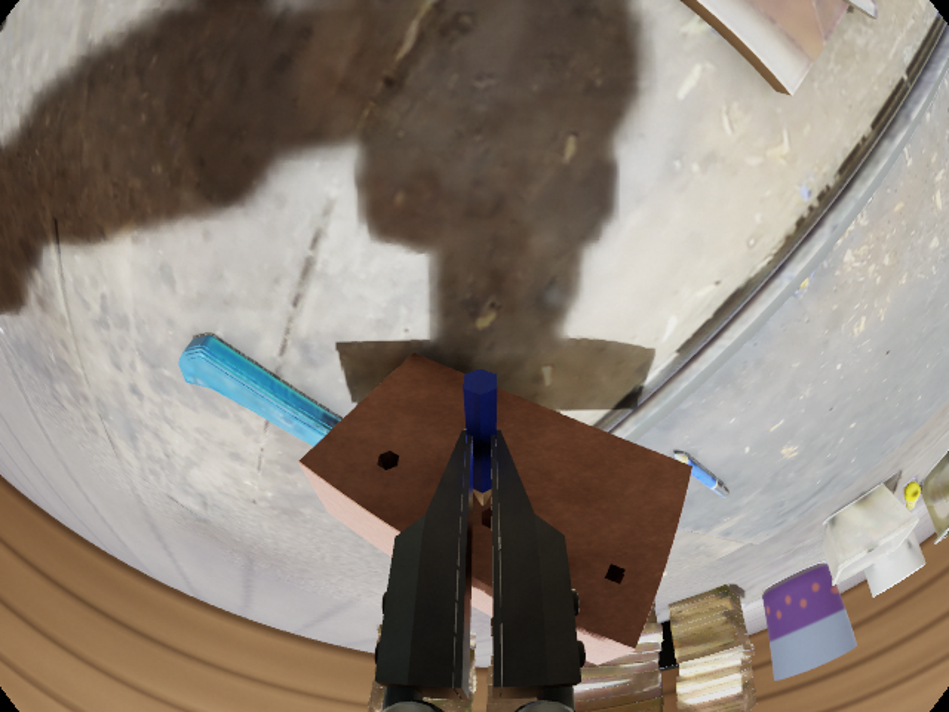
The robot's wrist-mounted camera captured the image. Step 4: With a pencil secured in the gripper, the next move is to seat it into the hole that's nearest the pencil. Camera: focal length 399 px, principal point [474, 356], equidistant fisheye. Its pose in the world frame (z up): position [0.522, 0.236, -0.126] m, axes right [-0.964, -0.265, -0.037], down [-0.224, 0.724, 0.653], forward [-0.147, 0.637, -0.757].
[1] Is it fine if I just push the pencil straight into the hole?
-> Not yet. Shift the pencil 3.4 mm to the right and 2.2 mm further from the camera. Then push it straight in.
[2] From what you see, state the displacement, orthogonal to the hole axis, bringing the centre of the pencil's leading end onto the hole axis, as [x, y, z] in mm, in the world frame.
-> [-3.4, -0.9, -2.1]
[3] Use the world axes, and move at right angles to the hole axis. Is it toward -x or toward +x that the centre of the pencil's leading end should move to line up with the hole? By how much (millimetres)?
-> 3.4 mm -x
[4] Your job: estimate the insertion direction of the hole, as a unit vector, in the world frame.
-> [-0.27, 0.96, 0.00]
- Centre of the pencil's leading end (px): [483, 504]
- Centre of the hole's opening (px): [493, 517]
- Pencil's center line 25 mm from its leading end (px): [482, 457]
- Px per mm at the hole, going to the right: 3.0
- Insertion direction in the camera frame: [0.00, 0.76, 0.65]
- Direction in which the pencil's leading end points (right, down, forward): [0.03, 0.77, 0.64]
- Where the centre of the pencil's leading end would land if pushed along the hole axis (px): [482, 523]
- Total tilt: 2°
